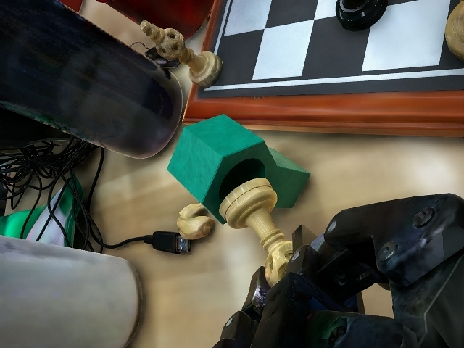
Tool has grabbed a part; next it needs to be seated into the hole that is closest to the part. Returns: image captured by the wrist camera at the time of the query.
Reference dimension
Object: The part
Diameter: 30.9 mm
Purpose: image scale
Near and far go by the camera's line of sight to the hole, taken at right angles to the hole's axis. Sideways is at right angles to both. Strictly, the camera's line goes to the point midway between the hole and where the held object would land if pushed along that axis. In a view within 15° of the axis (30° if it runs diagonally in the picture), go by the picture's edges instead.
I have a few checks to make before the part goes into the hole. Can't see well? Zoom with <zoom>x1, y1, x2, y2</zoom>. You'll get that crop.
<zoom>180, 150, 330, 300</zoom>
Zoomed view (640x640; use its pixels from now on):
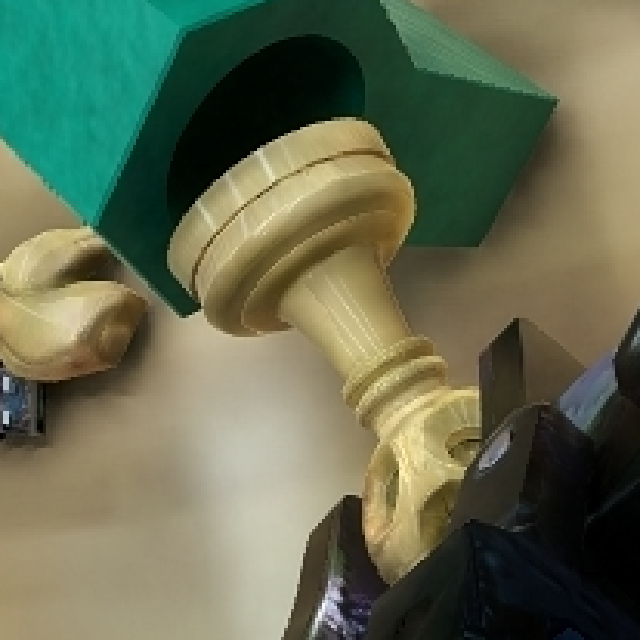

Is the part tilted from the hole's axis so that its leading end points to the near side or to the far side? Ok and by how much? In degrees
10 deg to the near side

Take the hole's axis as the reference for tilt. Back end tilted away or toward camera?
away

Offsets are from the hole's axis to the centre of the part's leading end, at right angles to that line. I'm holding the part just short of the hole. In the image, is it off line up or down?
down

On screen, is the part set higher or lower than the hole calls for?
lower

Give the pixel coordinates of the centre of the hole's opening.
(269, 146)

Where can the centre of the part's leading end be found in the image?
(276, 204)

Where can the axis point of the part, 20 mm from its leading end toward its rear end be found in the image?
(364, 331)

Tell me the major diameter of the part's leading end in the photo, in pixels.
249

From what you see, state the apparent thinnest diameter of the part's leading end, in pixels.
104

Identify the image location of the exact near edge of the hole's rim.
(207, 93)

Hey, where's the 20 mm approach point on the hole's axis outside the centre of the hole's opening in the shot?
(374, 232)

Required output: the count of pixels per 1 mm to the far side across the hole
4.8

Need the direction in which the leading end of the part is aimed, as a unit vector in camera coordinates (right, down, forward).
[-0.50, -0.72, 0.48]

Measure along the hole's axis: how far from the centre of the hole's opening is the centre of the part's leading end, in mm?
5 mm

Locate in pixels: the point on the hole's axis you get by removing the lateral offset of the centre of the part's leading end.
(295, 167)

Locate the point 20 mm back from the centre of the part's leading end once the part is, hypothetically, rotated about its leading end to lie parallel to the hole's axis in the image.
(383, 295)

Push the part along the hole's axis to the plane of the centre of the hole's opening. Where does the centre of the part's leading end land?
(251, 182)

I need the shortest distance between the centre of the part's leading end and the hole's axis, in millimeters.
5
